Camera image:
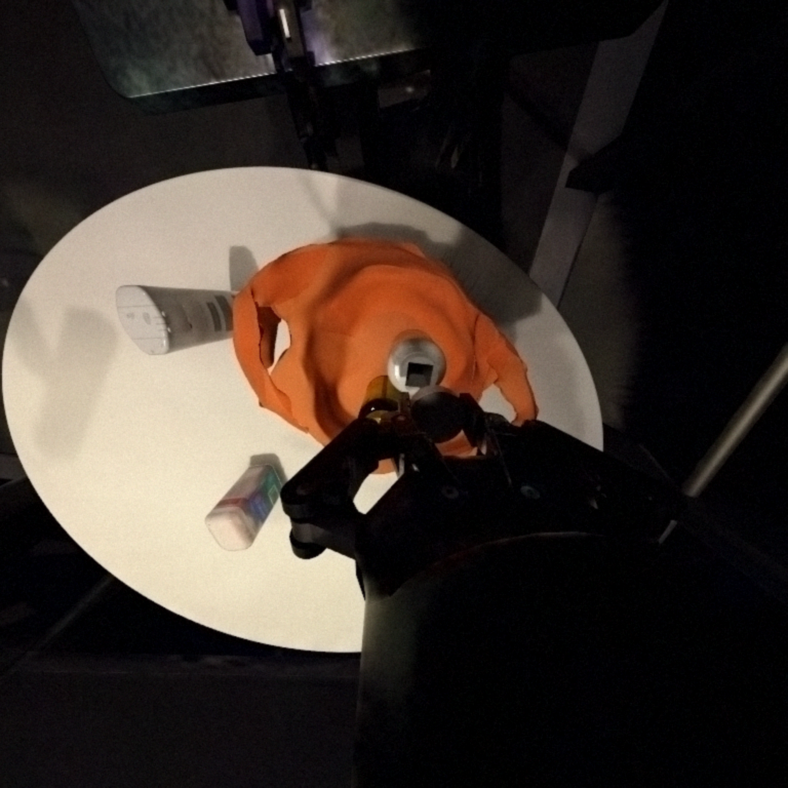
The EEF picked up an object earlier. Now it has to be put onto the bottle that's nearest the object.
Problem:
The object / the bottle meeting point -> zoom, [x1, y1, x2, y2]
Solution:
[370, 340, 480, 450]
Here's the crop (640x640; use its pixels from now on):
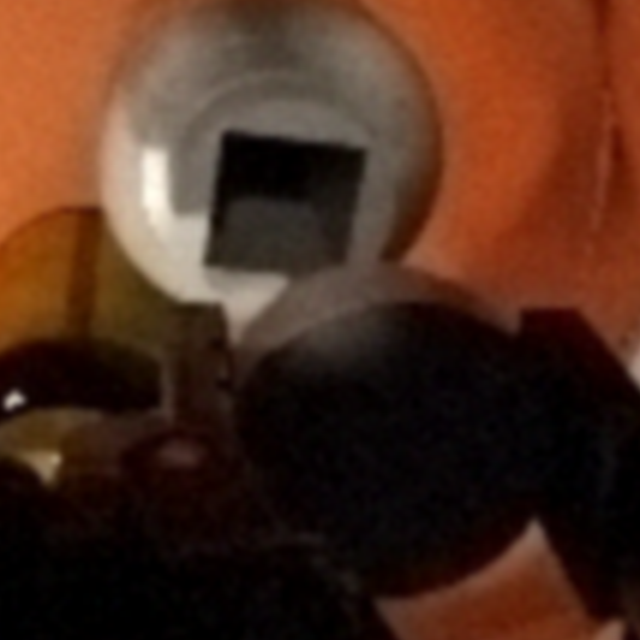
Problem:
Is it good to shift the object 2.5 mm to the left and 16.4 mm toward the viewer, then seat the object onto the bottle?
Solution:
Yes. It's already straight, so go ahead.
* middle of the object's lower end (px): (365, 397)
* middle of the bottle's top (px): (283, 208)
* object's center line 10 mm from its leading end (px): (379, 433)
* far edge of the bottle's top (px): (316, 305)
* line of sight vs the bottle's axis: 18°
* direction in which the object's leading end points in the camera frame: [-0.01, -0.38, 0.93]
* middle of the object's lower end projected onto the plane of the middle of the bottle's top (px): (332, 301)
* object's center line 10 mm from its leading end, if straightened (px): (378, 433)
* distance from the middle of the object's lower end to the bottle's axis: 16.6 mm
